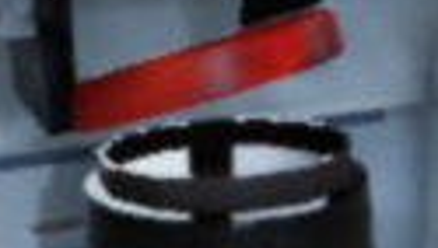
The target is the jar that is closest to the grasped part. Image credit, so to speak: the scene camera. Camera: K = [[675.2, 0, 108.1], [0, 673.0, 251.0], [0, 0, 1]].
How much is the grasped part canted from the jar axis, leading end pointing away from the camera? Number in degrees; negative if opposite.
-5
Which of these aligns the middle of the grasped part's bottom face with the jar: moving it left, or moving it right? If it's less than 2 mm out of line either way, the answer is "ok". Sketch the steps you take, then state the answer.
Leading end at [203, 93], jar at [221, 141]
Gap along the axis ≈ 10.0 mm
Pushed straight on, it lands at [204, 135]
Its miss has a component of 17.0 px left
Scale that way ≈ 4.33 px/mm
Offset = 17.0 / 4.33 = 3.9 mm
So: right
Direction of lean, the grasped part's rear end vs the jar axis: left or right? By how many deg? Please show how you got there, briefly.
Leading end at [203, 93]
10 mm back along its center line: [192, 50]
If it were straight, that would be at [201, 48]
The difference has a component of 10.1 px left
At about 4.4 px/mm, that's 10.1 / 4.4 = 2.3 mm
Its rear end leans asin(2.3 / 10) = 13° that way, so its leading end points right
So: 13° left
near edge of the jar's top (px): [223, 176]
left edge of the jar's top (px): [97, 147]
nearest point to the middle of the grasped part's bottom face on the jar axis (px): [220, 97]
